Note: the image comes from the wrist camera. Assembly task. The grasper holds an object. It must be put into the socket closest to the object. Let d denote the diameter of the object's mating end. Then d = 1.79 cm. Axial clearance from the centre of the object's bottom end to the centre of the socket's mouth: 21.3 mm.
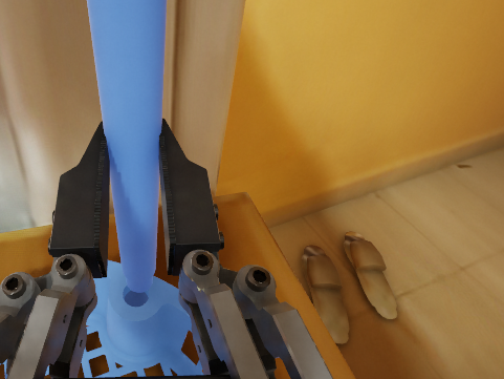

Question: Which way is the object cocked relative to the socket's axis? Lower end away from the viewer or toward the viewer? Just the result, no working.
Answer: away

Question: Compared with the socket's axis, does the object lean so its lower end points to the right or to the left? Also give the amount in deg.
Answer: 0°

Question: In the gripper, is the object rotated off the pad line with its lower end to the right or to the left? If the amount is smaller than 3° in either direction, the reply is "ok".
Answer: ok

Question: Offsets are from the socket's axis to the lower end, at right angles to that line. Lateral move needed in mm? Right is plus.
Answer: -3 mm

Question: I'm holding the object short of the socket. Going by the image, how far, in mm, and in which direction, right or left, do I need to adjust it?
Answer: 3 mm, left

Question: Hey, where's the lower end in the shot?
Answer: (139,280)

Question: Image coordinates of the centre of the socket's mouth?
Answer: (135,293)

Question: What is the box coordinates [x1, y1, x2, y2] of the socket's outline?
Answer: [122, 281, 149, 306]

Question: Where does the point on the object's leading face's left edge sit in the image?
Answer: (125,280)

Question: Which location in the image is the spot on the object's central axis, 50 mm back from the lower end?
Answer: (137,242)

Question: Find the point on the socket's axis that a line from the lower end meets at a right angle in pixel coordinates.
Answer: (135,279)

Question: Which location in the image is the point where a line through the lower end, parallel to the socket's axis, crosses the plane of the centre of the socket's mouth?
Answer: (139,294)

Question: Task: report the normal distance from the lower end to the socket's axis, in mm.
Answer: 3 mm
